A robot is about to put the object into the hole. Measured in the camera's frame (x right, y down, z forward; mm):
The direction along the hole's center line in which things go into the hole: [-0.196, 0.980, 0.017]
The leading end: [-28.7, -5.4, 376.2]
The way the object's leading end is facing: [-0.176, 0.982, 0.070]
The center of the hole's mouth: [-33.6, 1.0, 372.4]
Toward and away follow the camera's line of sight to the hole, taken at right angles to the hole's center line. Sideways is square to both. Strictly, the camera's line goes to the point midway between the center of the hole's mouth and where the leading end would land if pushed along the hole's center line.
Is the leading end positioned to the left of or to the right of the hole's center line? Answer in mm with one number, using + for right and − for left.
3.8

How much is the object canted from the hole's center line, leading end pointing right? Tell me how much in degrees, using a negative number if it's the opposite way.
1

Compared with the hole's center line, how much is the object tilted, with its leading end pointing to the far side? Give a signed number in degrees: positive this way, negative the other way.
3

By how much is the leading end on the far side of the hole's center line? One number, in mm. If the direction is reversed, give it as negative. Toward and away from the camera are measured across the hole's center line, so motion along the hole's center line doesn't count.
3.7
